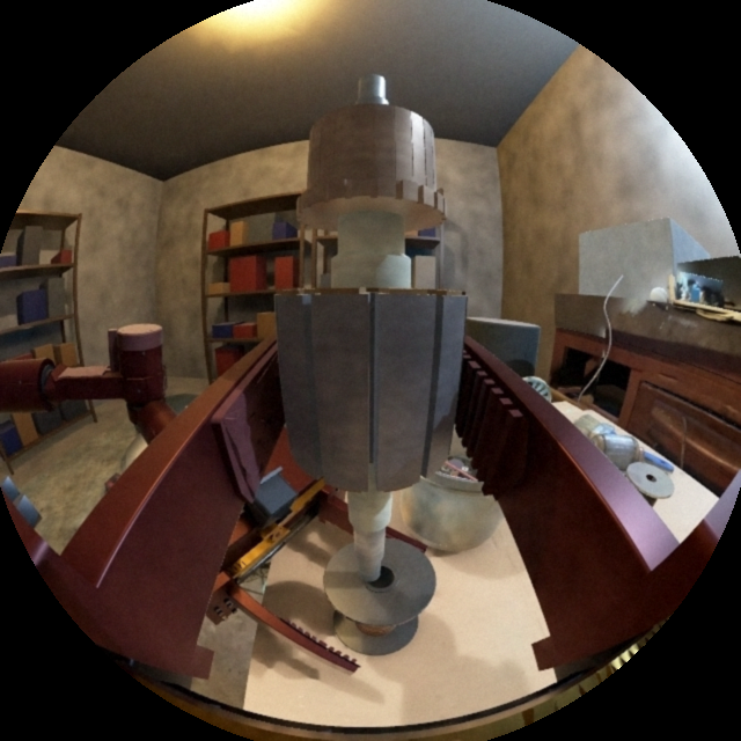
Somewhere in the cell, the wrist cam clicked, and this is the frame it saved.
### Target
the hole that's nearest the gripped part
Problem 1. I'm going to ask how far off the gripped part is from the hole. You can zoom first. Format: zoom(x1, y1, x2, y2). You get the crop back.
zoom(320, 520, 440, 640)
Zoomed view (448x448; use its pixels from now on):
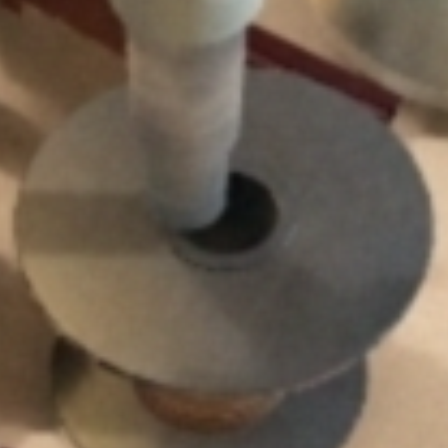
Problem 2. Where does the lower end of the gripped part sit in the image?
x=185, y=201
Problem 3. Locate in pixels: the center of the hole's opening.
x=225, y=211
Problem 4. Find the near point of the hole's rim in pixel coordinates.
x=223, y=253
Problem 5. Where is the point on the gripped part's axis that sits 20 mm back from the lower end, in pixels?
x=185, y=122
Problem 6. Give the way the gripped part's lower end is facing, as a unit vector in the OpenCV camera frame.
[-0.01, 0.95, 0.31]
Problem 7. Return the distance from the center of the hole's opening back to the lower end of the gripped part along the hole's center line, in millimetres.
6
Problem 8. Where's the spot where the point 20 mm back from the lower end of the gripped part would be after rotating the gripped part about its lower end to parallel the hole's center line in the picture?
x=188, y=116
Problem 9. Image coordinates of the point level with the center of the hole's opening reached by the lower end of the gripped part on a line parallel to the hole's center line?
x=184, y=221
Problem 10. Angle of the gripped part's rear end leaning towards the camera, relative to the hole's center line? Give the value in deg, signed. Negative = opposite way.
3
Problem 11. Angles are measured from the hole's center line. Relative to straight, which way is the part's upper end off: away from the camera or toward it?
Its upper end is off toward the camera.
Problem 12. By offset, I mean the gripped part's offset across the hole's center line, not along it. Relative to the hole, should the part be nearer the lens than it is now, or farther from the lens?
Farther
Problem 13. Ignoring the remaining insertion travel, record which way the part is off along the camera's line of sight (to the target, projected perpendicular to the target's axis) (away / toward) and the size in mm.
Toward, 2 mm
